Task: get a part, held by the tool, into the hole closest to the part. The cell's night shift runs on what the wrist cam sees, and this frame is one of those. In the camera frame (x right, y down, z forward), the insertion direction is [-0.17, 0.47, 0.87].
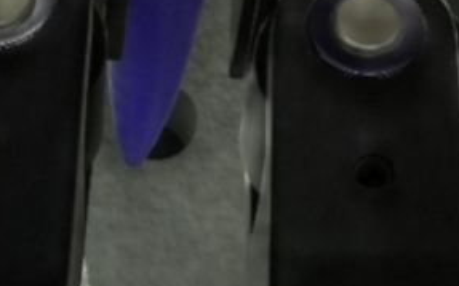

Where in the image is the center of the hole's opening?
(156, 119)
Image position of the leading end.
(133, 157)
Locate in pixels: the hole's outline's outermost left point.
(115, 114)
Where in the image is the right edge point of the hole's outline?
(196, 125)
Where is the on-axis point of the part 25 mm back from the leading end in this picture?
(151, 36)
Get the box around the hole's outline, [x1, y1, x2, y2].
[114, 80, 197, 159]
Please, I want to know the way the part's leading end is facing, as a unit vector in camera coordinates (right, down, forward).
[-0.18, 0.67, 0.72]
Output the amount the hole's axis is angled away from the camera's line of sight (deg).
18°
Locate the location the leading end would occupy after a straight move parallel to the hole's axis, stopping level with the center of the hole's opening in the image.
(132, 165)
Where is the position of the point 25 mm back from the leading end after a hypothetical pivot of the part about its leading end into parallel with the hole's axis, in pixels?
(144, 89)
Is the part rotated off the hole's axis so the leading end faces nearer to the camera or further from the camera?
Nearer
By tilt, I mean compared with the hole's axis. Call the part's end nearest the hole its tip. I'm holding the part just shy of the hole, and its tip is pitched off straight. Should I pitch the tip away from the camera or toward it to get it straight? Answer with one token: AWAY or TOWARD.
AWAY
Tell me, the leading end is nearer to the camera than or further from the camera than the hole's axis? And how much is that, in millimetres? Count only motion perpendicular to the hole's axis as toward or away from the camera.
Nearer, 5.8 mm
